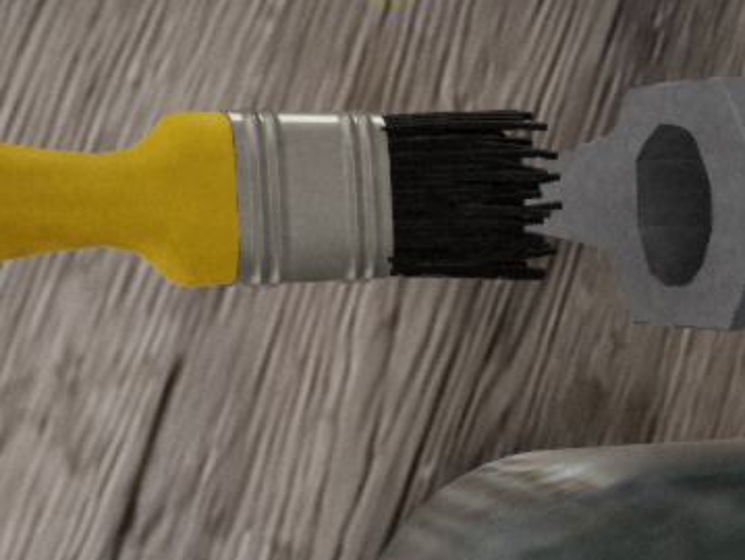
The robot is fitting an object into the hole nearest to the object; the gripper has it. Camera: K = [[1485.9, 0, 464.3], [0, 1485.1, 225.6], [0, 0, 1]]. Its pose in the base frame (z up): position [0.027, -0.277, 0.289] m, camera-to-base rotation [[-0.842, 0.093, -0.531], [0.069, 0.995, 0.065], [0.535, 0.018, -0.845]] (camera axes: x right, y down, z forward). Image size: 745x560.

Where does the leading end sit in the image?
[534, 193]
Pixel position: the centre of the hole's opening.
[673, 204]
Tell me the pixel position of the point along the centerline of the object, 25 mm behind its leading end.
[409, 195]
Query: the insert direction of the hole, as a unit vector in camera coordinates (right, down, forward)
[0.84, -0.04, 0.53]
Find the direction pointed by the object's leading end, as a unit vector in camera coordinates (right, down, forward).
[0.83, -0.02, 0.56]
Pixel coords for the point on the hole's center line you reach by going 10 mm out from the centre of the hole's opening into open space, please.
[630, 206]
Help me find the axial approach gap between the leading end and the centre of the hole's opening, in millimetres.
30.2
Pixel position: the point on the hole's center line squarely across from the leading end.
[536, 209]
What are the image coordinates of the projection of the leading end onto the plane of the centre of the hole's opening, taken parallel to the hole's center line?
[672, 189]
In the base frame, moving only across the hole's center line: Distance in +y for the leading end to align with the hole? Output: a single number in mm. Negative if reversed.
2.7
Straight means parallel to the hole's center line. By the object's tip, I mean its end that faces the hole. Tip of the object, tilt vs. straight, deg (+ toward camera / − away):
-2°
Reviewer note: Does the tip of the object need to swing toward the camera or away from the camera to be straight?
The tip needs to swing 2° toward the camera.
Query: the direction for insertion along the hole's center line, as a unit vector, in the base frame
[-1.00, 0.06, 0.00]
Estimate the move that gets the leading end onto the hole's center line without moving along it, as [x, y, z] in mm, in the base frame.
[0.2, 2.7, 0.4]
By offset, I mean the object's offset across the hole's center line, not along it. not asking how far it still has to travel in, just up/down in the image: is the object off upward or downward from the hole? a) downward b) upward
b
